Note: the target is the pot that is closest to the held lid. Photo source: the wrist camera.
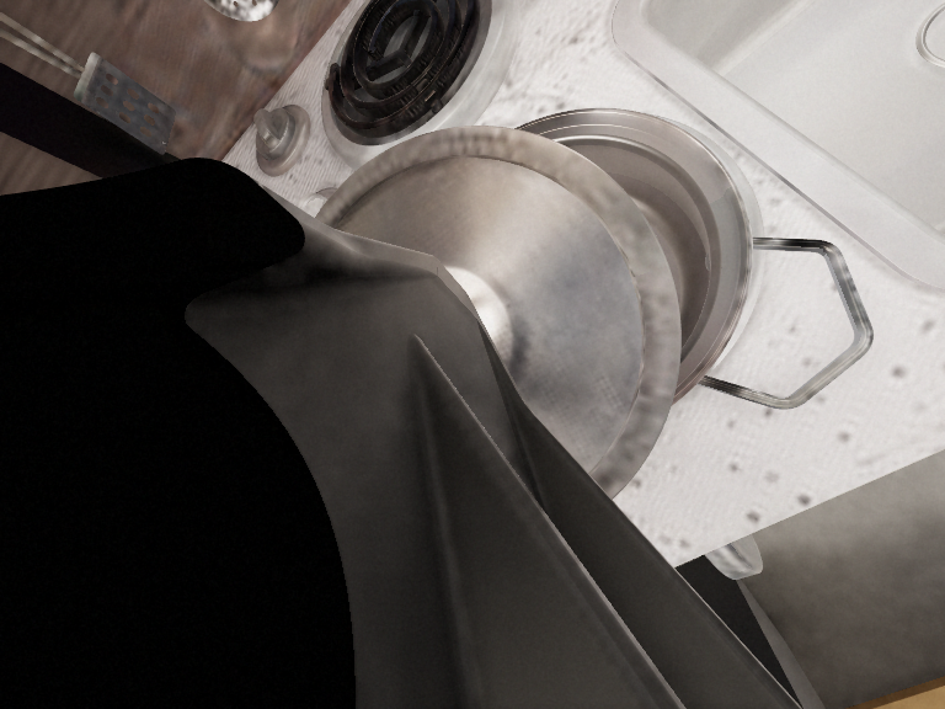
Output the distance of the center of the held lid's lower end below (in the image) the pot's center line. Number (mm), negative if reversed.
27
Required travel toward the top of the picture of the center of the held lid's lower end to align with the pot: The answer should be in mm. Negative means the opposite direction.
27
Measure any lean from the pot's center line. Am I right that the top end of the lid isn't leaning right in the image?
No
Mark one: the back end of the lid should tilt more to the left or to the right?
left
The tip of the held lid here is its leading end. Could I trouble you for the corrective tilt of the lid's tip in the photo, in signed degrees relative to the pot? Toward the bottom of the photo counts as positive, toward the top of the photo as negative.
+13°
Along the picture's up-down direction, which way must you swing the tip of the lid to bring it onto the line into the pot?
Downward
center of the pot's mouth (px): (538, 269)
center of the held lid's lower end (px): (445, 344)
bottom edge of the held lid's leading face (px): (460, 548)
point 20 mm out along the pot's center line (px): (516, 238)
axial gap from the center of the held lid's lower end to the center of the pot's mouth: 29 mm
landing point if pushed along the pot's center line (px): (494, 362)
